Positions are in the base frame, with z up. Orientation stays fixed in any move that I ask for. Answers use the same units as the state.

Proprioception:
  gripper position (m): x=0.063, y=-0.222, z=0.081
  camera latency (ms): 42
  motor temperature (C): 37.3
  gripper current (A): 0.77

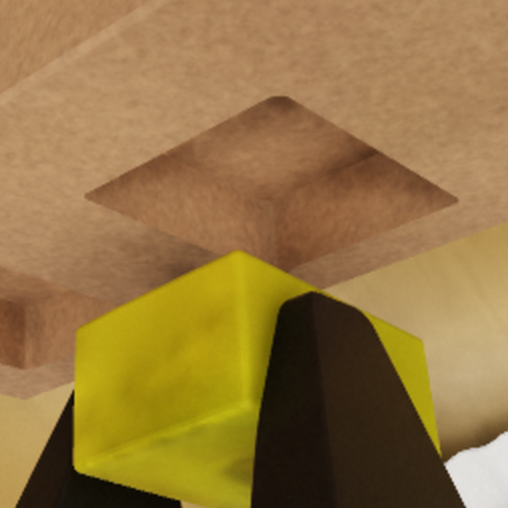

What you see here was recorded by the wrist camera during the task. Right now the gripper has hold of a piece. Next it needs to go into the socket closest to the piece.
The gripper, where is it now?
x=0.063, y=-0.222, z=0.081
